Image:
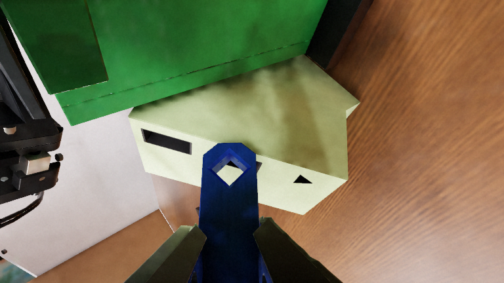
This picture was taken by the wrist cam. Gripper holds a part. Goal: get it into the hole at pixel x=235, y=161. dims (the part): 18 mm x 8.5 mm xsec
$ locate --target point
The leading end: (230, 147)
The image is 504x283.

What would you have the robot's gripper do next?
Swing the part's rear end 14° to the left and 5° toward the viewer, pivoting on its leading end. Roll it 10° clockwise, as seen from its rear end. Move the part 4 mm to the right and 12 mm away from the viewer. Then guide it straight in.
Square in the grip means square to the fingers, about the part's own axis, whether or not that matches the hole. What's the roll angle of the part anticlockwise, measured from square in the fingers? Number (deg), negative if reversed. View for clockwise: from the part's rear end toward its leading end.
2
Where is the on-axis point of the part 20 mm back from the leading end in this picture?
(229, 202)
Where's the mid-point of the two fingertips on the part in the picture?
(230, 235)
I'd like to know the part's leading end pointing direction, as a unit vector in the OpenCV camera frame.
[-0.04, -0.88, 0.48]
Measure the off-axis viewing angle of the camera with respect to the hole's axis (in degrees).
60
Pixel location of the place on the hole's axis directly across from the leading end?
(234, 166)
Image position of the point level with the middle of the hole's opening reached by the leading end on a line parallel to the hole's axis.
(231, 143)
